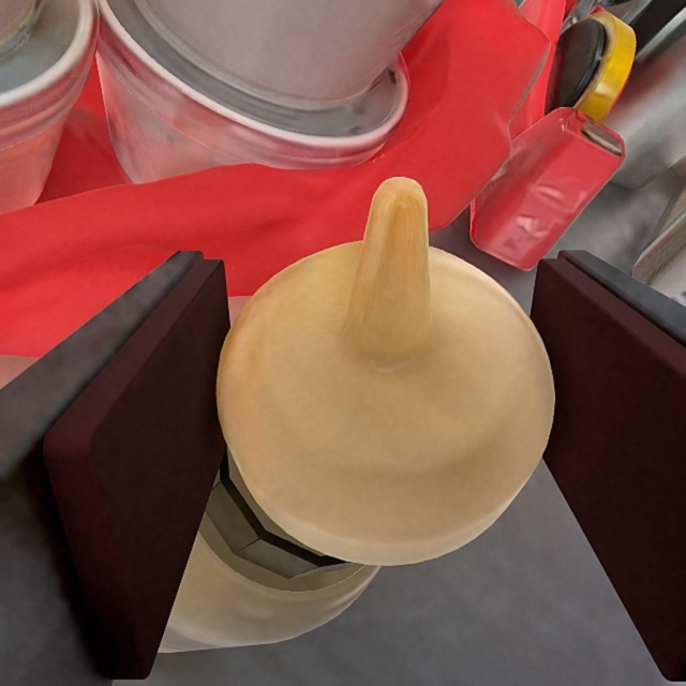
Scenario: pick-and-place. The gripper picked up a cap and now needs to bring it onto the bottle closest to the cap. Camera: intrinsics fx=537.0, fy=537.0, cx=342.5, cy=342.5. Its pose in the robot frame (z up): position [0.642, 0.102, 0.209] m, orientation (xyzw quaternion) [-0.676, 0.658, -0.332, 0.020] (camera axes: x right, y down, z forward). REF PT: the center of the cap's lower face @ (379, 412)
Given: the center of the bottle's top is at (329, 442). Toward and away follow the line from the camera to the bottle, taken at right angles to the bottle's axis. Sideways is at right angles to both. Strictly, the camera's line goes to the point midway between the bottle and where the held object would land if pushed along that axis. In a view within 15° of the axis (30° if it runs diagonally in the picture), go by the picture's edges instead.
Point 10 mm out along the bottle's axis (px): (357, 420)
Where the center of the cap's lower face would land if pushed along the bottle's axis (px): (346, 438)
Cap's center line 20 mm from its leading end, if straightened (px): (461, 350)
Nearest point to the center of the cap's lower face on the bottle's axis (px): (361, 417)
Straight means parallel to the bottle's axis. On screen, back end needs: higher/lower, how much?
Lower, 19°
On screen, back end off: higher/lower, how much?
Higher, 19°
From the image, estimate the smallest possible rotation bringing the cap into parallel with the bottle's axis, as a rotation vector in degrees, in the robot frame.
[25, -5, 0]
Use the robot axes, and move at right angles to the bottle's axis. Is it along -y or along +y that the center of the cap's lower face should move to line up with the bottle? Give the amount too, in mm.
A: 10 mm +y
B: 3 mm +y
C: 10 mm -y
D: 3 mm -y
B
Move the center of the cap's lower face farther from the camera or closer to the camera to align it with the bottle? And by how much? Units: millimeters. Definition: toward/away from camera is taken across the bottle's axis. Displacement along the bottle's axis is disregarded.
3 mm closer
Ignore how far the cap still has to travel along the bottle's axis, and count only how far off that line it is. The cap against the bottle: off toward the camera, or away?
away
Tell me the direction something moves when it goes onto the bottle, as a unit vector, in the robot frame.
[0.00, 0.00, -1.00]
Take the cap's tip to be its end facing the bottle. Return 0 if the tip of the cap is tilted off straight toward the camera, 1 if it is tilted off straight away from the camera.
1
